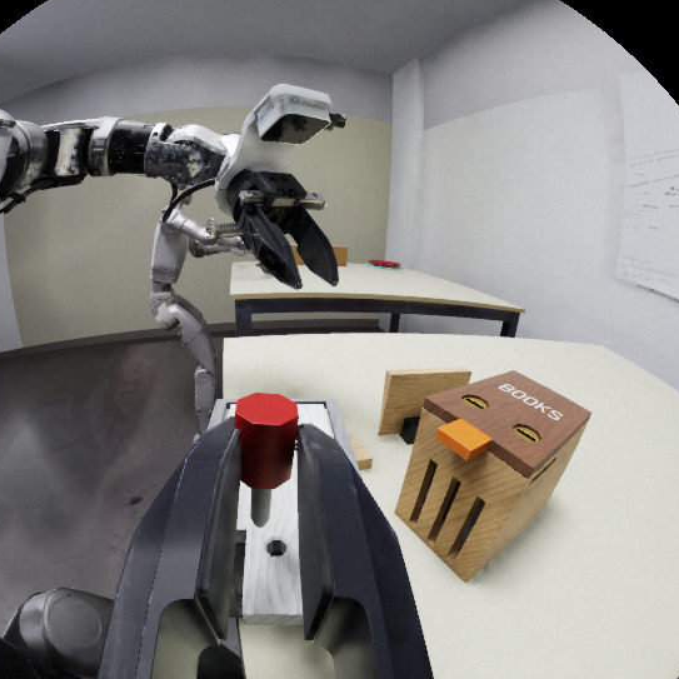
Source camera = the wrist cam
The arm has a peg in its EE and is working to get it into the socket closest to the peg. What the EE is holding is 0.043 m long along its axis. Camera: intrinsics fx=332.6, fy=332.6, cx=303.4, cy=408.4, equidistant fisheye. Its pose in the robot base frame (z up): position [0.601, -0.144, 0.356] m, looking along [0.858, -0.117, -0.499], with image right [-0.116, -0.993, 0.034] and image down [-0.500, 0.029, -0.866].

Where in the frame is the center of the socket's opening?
(276, 546)
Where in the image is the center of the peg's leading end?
(259, 524)
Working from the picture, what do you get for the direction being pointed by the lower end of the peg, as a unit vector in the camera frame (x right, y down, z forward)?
[-0.12, 0.86, 0.49]
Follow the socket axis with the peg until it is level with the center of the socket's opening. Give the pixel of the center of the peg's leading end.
(262, 551)
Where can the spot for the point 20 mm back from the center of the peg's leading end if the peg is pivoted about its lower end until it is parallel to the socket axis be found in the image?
(256, 478)
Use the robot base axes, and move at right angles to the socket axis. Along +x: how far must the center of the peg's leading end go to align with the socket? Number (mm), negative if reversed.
2
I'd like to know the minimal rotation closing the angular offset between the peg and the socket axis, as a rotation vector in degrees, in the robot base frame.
[-5, 0, 0]
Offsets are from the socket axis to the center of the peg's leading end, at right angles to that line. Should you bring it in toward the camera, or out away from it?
Out away from it
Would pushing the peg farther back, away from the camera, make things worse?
No
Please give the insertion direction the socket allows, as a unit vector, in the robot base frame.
[0.00, 0.00, -1.00]
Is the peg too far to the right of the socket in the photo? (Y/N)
N
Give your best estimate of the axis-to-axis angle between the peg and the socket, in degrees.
5
